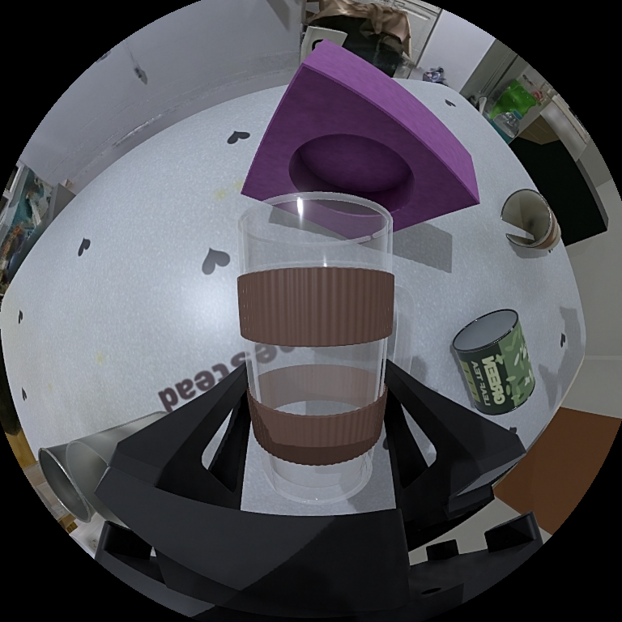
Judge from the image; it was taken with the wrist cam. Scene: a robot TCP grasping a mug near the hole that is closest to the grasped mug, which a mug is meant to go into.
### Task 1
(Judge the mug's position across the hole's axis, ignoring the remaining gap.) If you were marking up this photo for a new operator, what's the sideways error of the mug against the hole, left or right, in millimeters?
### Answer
Left, 13.4 mm
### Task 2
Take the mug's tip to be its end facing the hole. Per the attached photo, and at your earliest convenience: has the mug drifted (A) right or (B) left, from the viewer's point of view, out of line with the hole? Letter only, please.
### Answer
B
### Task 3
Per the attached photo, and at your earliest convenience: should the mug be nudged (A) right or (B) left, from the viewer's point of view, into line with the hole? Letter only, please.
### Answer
A
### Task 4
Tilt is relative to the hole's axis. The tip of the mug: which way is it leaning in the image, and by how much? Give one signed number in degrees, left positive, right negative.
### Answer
14.1°
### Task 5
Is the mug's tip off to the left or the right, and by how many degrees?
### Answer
The left, 14.1°
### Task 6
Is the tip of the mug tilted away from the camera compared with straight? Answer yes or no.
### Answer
no
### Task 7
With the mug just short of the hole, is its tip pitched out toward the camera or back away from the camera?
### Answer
Out toward the camera
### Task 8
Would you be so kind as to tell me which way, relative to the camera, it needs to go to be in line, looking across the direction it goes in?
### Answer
Away from the camera
